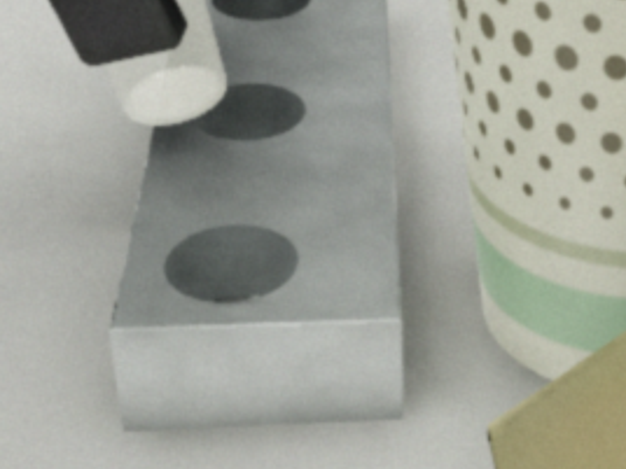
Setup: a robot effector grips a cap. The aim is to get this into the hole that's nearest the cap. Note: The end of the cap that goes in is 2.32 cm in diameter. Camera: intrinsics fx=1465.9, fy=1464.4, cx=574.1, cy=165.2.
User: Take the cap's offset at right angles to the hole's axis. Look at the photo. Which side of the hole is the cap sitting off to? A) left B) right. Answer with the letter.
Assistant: A
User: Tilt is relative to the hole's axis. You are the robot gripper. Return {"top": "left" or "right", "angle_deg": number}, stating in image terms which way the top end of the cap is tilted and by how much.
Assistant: {"top": "left", "angle_deg": 10.2}
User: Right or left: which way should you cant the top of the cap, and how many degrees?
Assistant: Right, 10.2 degrees
